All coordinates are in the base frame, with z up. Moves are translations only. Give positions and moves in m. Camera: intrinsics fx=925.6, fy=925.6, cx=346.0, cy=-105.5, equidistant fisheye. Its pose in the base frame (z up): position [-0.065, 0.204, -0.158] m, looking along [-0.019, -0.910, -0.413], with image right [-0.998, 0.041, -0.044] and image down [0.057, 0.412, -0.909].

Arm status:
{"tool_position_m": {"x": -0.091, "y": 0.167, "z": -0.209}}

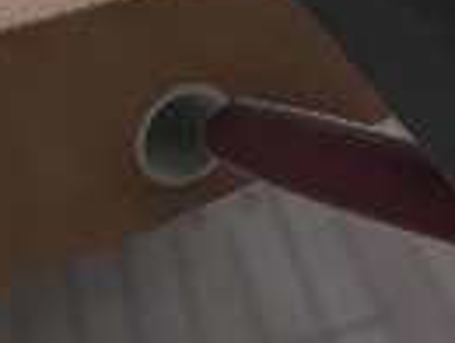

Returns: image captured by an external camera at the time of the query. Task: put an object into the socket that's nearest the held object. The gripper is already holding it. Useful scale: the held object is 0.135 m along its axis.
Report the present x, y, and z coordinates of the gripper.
{"x": -0.091, "y": 0.167, "z": -0.209}

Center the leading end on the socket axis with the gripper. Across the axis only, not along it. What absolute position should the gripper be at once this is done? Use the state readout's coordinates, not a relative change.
{"x": -0.089, "y": 0.169, "z": -0.209}
